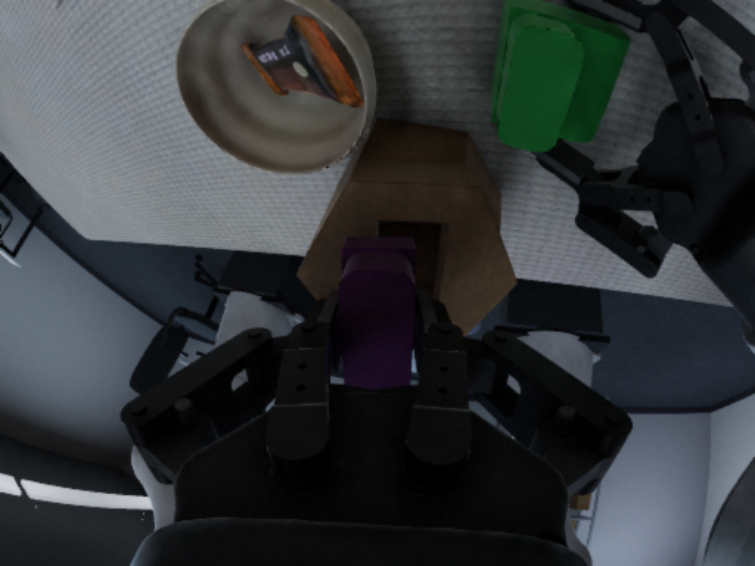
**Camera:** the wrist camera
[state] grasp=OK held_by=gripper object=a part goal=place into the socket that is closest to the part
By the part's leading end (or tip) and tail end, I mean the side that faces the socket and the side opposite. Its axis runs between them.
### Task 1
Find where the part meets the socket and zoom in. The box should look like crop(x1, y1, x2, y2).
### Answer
crop(280, 150, 520, 390)
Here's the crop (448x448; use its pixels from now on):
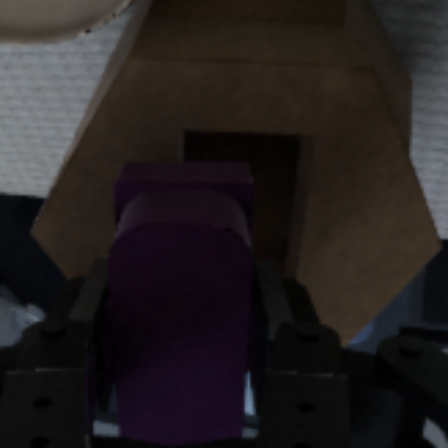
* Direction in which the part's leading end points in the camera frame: [0.03, -0.39, 0.92]
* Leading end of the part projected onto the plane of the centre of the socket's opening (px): (187, 239)
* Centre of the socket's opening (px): (240, 240)
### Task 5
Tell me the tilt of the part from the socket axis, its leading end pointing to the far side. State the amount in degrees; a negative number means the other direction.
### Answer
11
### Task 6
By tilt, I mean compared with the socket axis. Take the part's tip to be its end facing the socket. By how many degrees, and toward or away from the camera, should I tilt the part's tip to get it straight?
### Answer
11 degrees, toward the camera.
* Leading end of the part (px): (185, 276)
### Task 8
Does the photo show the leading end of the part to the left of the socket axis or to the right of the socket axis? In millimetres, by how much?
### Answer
Left, 15.0 mm
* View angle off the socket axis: 34°
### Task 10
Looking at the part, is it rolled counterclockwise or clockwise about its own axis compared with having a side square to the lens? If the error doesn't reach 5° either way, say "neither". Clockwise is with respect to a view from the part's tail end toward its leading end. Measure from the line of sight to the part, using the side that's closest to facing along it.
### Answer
neither
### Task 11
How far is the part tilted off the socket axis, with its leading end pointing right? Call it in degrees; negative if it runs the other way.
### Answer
-1
